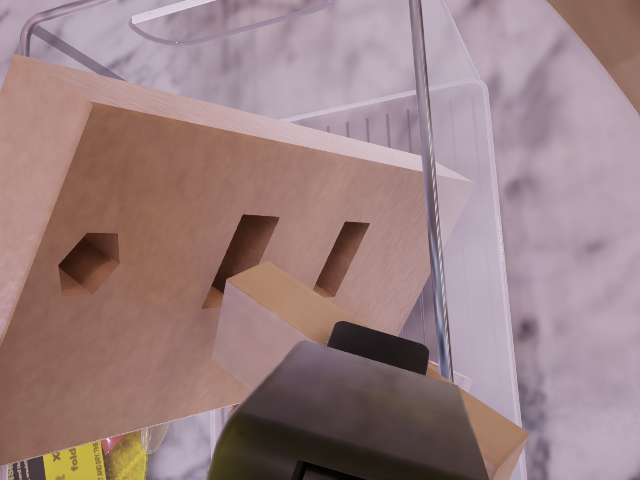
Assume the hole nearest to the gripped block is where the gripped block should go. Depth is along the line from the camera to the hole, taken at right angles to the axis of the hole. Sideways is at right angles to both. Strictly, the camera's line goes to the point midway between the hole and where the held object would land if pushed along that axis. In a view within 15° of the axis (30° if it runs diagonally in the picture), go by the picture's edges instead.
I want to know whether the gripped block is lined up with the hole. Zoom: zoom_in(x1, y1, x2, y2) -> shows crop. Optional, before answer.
zoom_in(60, 150, 340, 430)
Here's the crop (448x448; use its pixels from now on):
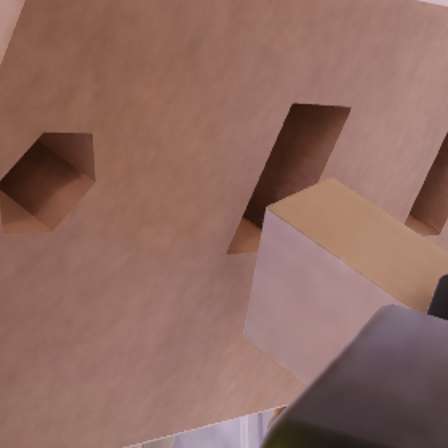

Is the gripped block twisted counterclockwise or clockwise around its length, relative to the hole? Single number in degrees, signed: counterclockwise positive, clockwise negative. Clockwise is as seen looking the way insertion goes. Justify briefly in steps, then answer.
Across its leading end, its midline runs from (274, 318) to (299, 190)
Matched to the hole, that would run from (255, 325) to (317, 185)
So it's rolled about 20° counterclockwise
Final answer: 20

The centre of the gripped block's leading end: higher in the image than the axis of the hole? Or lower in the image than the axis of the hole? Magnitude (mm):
Lower, 10.5 mm

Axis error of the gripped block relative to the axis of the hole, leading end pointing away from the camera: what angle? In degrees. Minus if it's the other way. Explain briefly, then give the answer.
If it were straight, the gripped block would be seen about 61° from end-on
It's seen about 60° from end-on
Its rear end leans 61 - 60 = 1° towards the camera, so its leading end points away from the camera
Final answer: 1

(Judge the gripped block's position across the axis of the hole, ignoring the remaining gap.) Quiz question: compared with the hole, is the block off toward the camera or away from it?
Toward it

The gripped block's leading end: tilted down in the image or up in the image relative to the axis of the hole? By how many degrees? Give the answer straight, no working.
0°

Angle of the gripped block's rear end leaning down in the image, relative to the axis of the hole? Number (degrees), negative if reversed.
0
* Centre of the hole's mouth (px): (290, 179)
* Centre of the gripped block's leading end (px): (286, 256)
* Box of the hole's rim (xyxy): [225, 102, 352, 254]
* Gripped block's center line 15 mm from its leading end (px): (356, 306)
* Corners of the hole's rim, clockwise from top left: (292, 102), (352, 106), (287, 248), (225, 254)
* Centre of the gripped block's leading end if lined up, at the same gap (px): (343, 215)
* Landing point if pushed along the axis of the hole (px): (232, 217)
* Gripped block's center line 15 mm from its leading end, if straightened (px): (357, 306)
